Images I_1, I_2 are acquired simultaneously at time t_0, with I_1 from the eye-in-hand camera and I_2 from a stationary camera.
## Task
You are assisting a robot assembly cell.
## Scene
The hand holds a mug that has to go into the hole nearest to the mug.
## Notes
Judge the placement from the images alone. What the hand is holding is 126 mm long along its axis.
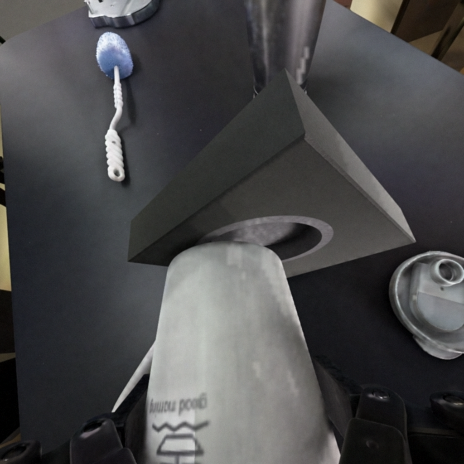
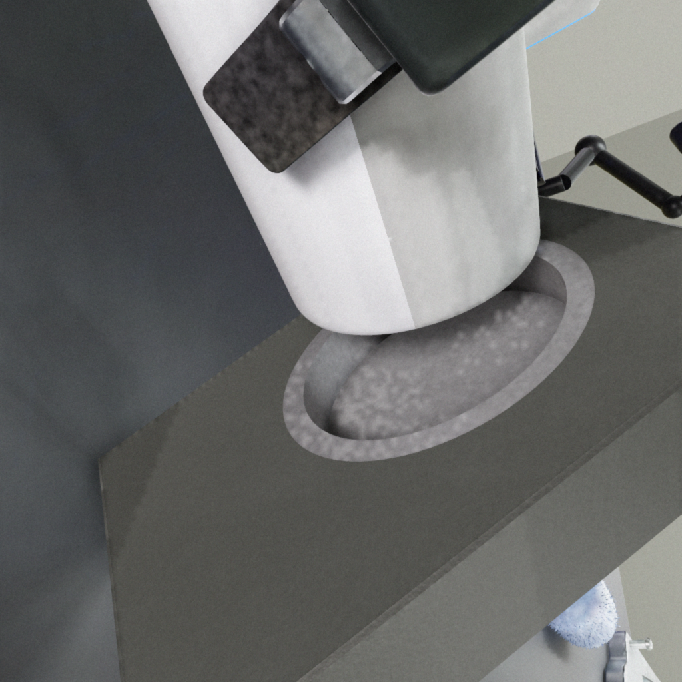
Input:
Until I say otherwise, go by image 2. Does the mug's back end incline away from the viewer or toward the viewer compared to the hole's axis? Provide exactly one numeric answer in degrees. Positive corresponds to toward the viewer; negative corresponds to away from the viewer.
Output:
5

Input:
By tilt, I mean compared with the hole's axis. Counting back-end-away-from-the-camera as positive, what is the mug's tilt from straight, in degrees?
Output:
-5 degrees
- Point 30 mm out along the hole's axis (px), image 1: x=270, y=297
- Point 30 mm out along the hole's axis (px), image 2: x=375, y=243

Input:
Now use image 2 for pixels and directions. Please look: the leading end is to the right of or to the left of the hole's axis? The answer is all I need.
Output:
Right
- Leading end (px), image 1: x=225, y=269
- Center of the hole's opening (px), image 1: x=262, y=248
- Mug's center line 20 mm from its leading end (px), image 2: x=395, y=200
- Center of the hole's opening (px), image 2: x=426, y=335
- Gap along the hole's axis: 9.3 mm
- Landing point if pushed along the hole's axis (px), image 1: x=224, y=255
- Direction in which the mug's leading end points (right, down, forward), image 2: [0.30, 0.77, 0.56]
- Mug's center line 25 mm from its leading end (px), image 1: x=228, y=308
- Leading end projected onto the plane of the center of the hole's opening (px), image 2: x=426, y=287
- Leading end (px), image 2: x=413, y=262

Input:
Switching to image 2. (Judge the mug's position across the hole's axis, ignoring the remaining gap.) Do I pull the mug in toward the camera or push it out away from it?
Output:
Pull it in toward the camera, 24.2 mm.

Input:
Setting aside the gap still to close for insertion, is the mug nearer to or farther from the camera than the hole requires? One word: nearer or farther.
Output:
farther
